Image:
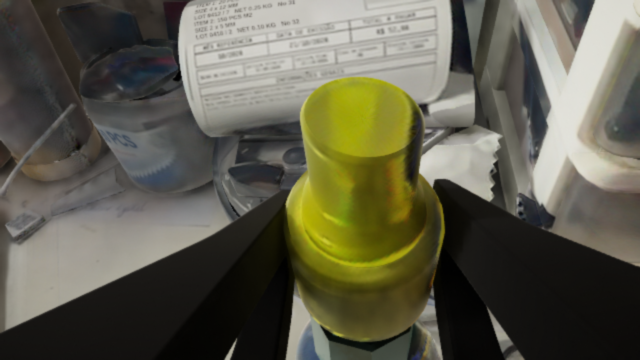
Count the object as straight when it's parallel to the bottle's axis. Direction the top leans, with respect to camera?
Toward the camera.
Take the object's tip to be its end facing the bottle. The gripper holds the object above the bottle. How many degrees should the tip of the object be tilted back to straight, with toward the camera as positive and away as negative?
+7°
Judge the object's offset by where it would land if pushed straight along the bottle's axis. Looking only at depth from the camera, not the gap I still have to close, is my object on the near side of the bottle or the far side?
It's on the far side.
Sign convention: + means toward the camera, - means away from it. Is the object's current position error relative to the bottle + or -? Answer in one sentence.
The error is -.
